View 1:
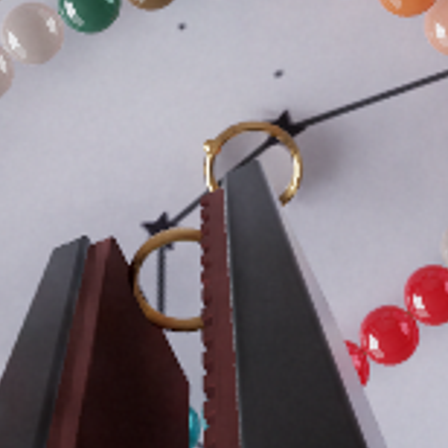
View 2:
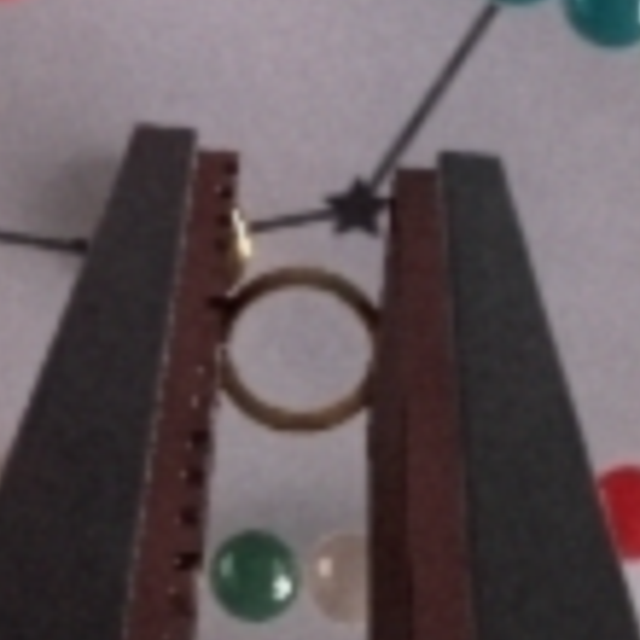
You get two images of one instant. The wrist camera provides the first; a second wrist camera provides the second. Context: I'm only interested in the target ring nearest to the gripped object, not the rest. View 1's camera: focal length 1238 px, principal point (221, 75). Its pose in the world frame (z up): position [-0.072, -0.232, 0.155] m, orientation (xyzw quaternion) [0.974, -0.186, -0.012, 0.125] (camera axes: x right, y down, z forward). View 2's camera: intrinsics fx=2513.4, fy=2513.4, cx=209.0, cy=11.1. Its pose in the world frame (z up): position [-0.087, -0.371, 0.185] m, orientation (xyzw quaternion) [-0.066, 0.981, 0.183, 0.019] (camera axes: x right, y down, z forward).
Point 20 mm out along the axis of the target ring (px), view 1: (259, 228)
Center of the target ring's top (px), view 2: (172, 253)
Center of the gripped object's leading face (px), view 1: (185, 273)
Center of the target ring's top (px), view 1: (250, 170)
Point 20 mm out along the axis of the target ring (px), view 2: (151, 378)
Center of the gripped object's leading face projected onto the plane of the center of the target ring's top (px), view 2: (302, 237)
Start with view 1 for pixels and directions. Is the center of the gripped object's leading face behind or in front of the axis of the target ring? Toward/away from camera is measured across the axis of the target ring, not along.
Behind
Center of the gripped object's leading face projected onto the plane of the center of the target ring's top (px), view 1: (186, 218)
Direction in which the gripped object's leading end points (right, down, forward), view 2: [0.05, -0.30, 0.95]
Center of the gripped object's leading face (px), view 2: (295, 344)
